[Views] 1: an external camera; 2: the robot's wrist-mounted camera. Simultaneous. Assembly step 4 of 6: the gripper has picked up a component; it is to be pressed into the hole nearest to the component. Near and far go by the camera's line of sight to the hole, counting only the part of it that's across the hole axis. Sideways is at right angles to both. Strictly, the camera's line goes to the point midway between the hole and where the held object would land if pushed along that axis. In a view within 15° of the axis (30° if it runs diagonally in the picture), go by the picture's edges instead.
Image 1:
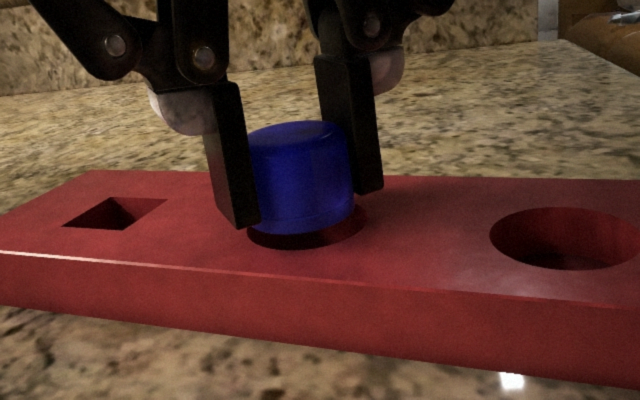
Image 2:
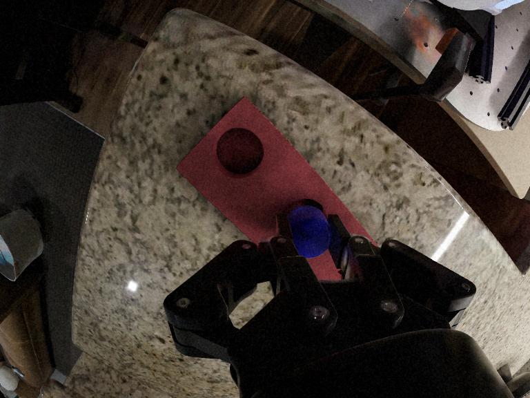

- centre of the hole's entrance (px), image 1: [307, 222]
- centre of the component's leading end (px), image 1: [301, 211]
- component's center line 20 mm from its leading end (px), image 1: [290, 144]
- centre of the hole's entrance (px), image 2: [303, 221]
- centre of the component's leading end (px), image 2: [305, 225]
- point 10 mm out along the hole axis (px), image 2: [305, 227]
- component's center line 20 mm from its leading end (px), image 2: [309, 238]
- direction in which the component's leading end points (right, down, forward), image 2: [-0.01, -0.33, 0.94]
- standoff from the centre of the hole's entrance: 3.0 mm
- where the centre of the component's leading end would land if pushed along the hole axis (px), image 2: [304, 223]
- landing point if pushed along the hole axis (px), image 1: [302, 220]

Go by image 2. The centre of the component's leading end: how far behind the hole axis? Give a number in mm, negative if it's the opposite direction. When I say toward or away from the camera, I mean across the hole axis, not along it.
+1.8
